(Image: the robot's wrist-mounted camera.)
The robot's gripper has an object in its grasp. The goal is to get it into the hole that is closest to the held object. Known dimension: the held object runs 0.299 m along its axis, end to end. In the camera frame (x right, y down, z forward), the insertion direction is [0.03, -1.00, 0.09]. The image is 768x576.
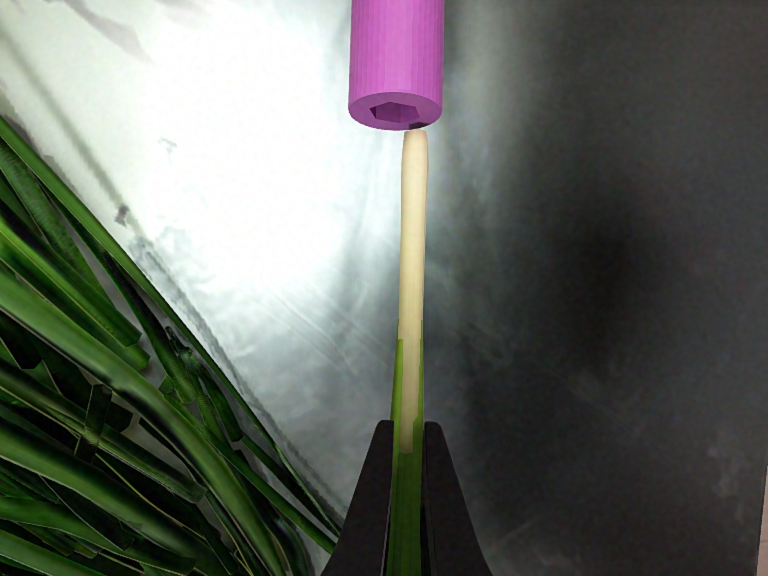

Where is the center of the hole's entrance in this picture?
x=395, y=113
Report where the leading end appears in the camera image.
x=416, y=128
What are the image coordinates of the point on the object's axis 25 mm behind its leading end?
x=413, y=230
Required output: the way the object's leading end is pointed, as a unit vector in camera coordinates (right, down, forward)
[0.03, -1.00, 0.09]
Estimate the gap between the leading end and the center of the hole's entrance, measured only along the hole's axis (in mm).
1.8
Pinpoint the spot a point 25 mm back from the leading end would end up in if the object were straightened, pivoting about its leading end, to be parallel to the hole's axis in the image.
x=413, y=230
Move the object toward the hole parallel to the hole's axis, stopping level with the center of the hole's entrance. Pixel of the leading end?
x=416, y=121
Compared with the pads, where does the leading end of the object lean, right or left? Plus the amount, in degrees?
0°
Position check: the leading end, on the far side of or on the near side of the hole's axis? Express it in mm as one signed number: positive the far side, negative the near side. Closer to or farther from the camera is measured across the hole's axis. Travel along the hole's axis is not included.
+4.8
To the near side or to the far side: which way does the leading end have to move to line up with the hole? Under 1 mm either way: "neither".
Near side
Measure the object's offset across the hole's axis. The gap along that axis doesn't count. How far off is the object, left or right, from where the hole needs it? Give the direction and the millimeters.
5.1 mm right
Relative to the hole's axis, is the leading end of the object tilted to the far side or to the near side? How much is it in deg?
0°
